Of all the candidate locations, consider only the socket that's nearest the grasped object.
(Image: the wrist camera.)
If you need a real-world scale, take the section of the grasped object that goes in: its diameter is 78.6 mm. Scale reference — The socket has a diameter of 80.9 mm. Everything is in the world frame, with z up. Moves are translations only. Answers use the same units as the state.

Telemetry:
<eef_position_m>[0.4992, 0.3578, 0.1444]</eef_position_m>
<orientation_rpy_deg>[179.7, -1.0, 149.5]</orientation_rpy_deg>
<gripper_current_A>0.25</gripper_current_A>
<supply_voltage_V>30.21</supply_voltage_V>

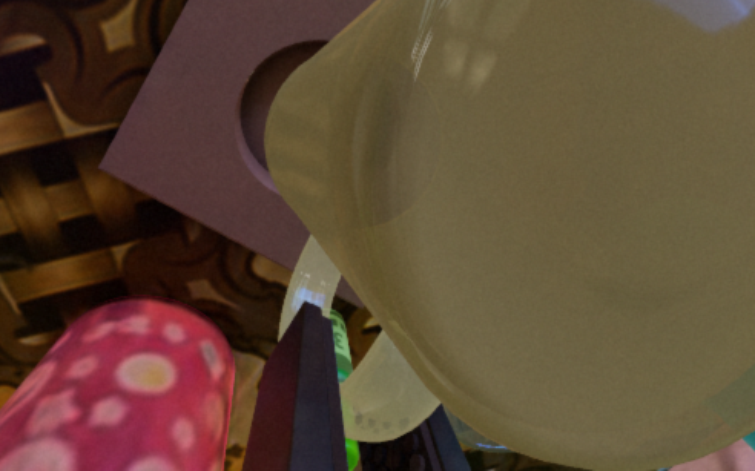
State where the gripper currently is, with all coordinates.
[0.4992, 0.3578, 0.1444]
